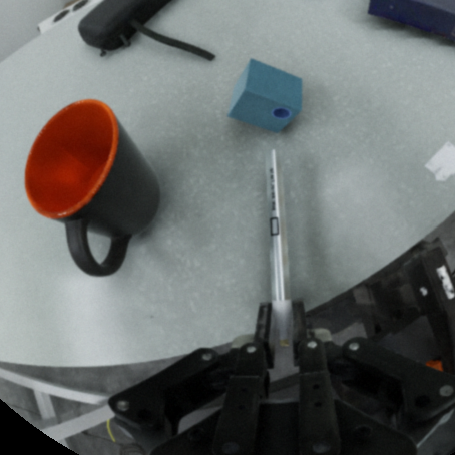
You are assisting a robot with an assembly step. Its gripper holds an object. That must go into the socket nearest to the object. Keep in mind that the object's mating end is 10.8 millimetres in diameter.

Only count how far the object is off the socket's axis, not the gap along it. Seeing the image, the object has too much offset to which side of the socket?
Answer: The left
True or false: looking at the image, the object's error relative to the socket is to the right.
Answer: False
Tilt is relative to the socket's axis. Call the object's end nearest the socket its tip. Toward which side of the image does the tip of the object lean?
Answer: Left
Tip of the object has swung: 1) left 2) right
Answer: 1
